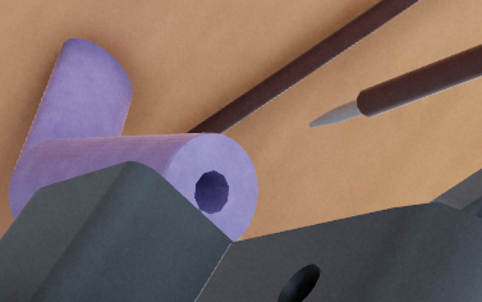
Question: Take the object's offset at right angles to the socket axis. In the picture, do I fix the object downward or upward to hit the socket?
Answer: Fix it downward in the picture.
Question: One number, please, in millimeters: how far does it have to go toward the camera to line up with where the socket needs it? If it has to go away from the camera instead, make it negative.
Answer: +3.5 mm
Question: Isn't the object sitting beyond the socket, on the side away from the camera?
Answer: Yes
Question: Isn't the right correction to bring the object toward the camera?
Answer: Yes
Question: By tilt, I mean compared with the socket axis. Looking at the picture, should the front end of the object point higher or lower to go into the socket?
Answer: higher
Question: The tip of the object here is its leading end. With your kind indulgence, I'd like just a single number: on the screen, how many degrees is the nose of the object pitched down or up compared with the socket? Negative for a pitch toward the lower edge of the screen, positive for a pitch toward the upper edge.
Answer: -13°
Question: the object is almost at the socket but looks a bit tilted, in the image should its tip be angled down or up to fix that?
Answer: its tip should be angled up.
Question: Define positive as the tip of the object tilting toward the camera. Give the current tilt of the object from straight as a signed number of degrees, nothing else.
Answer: 3
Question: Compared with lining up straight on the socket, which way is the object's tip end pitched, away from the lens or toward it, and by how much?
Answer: Toward the lens, 3°
